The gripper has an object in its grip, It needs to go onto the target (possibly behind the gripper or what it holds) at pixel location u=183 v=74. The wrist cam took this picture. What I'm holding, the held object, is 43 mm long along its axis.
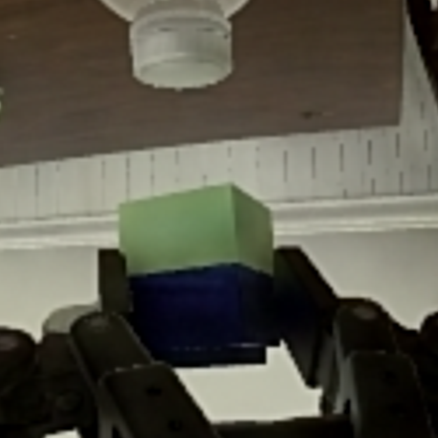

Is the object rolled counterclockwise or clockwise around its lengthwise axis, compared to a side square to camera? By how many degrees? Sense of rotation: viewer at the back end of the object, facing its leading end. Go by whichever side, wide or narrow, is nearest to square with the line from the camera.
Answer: 23° counterclockwise

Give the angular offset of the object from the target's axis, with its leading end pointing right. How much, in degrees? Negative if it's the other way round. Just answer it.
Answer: -2

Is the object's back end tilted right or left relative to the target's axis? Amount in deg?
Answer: 2° right

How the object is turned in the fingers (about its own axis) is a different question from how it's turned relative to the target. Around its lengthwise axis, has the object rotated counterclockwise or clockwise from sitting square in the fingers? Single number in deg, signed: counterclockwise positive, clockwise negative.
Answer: +33

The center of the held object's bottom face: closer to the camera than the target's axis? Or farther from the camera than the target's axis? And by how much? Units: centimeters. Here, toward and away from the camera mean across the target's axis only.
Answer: Unclear from this view: somewhere between 0.70 cm closer and 0.60 cm farther. I'd look again from closer, or from another side.

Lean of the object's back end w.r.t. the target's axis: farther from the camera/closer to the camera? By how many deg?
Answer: 7° closer

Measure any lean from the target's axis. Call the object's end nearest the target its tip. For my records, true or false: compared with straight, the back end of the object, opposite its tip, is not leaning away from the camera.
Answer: True
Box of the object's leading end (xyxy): [116, 181, 271, 225]
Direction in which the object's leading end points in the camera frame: [-0.03, -0.98, 0.19]
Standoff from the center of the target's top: 3.74 cm
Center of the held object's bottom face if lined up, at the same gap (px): (189, 206)
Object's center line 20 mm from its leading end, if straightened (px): (200, 280)
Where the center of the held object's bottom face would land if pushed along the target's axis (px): (190, 74)
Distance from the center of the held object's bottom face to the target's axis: 0.21 cm
